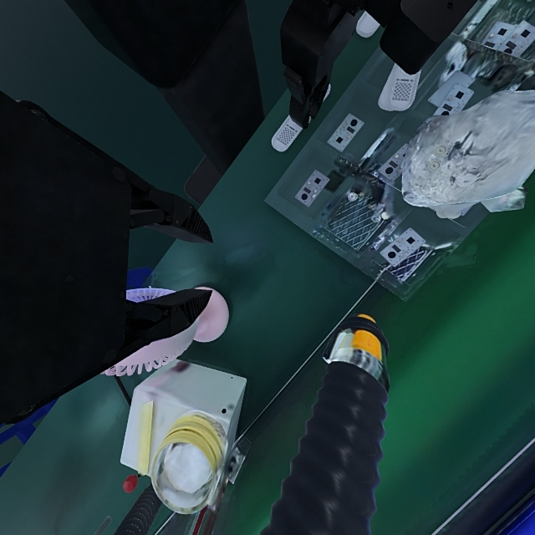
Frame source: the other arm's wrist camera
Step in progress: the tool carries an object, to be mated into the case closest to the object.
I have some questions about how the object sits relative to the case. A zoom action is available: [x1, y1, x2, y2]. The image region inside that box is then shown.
[250, 40, 380, 170]
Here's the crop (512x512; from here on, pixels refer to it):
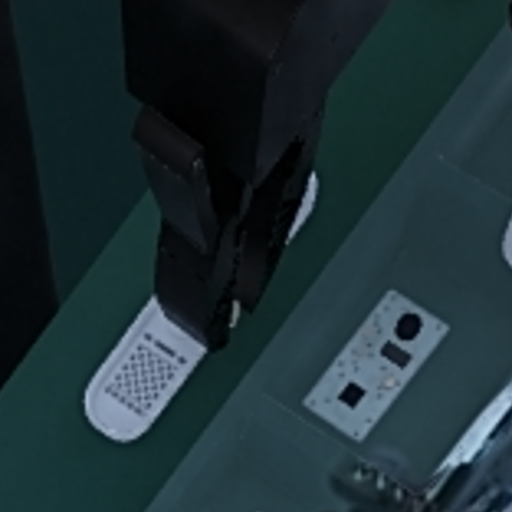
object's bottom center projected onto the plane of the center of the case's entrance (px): (219, 314)
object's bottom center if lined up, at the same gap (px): (198, 294)
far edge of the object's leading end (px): (220, 294)
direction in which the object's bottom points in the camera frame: [0.14, -0.02, 0.99]
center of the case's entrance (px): (198, 295)

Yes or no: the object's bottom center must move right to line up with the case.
no

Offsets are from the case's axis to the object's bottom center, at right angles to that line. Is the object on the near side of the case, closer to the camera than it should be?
Yes

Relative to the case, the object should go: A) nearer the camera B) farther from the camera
B
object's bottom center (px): (219, 313)
